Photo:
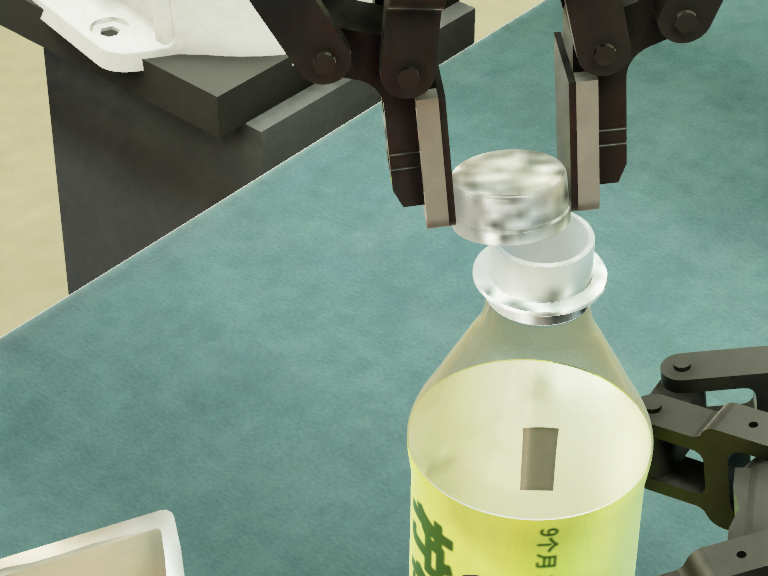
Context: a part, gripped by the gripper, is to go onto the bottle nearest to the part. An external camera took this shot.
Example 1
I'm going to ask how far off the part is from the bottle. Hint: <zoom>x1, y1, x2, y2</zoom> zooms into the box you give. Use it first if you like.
<zoom>320, 50, 640, 370</zoom>
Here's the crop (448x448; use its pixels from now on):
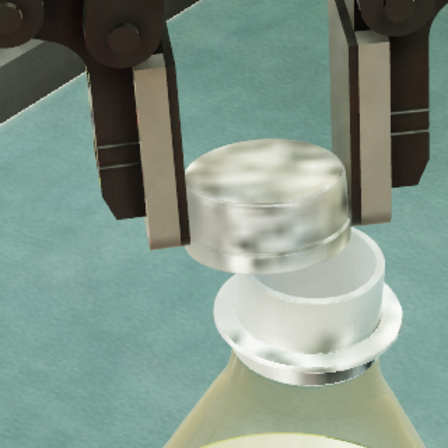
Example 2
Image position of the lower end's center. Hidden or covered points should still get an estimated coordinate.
(267, 237)
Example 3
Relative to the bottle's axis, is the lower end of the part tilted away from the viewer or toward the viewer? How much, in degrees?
toward, 9.0 deg
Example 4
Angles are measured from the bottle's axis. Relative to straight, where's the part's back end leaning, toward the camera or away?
It's leaning away from the camera.
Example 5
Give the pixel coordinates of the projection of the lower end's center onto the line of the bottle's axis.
(312, 235)
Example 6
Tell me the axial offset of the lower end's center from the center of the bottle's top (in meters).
0.0048 m
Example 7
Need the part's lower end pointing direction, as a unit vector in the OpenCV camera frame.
[0.08, 0.88, 0.46]
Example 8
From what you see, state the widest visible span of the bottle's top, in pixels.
148 px
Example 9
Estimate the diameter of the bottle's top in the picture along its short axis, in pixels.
85 px
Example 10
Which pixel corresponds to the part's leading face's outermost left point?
(183, 241)
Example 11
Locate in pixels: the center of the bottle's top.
(311, 258)
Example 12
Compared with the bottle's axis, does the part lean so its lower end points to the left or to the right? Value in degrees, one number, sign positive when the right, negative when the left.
5.4
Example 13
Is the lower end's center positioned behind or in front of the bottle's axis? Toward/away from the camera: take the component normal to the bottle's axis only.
in front
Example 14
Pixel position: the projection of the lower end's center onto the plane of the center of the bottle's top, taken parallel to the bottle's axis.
(266, 261)
